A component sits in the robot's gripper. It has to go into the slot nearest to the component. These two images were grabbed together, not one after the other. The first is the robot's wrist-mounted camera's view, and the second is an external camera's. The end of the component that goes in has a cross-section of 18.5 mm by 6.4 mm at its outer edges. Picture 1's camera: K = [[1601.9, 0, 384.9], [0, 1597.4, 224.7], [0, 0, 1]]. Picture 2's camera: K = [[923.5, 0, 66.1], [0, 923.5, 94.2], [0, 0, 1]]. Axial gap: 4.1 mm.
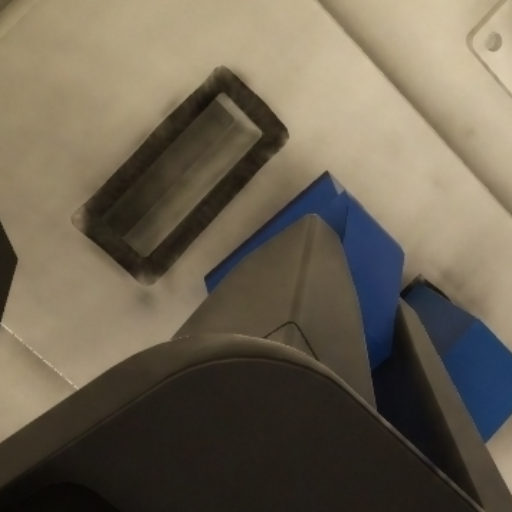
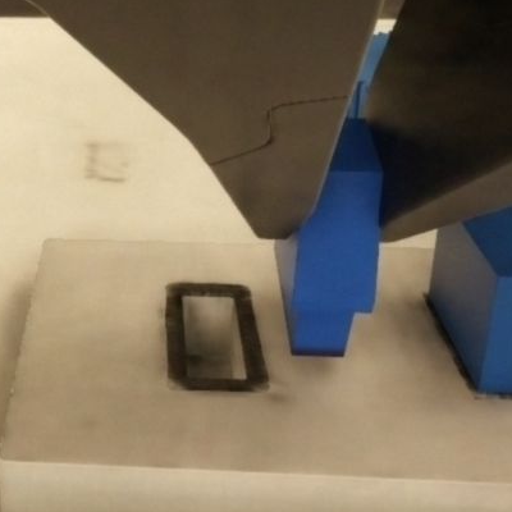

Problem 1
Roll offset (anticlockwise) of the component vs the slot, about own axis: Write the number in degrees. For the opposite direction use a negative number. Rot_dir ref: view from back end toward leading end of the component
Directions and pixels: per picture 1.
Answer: 1
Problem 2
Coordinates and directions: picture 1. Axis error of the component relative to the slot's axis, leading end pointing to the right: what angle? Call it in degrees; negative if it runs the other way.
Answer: 11
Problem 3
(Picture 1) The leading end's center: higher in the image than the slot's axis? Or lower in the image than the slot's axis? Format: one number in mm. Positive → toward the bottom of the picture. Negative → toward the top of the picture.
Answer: 7.6
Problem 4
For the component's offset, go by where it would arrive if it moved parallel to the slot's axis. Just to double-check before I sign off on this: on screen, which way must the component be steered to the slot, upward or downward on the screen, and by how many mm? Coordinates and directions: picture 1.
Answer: Upward, 7.6 mm
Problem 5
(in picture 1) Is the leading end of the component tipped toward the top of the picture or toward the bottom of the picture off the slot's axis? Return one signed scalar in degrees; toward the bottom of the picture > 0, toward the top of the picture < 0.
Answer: -11
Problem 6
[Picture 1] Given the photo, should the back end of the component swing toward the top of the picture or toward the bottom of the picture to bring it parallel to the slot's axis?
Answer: Up
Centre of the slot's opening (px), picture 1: [184, 175]
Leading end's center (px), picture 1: [283, 242]
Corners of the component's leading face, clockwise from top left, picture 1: [203, 277], [327, 169], [364, 206], [241, 312]
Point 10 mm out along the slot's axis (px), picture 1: [212, 194]
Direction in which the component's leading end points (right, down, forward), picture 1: [-0.21, -0.43, 0.88]
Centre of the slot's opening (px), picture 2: [212, 332]
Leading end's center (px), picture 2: [306, 299]
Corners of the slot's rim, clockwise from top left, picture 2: [181, 291], [234, 292], [248, 380], [186, 377]
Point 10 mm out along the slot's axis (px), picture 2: [215, 266]
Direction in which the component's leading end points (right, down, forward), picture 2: [0.02, 0.81, 0.59]
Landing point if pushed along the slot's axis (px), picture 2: [304, 325]
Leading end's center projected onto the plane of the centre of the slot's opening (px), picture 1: [271, 233]
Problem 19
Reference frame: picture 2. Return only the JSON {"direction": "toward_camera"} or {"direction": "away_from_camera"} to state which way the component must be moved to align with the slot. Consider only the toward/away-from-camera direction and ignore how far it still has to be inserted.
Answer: {"direction": "toward_camera"}
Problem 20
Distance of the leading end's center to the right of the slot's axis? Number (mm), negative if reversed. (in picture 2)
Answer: 11.9
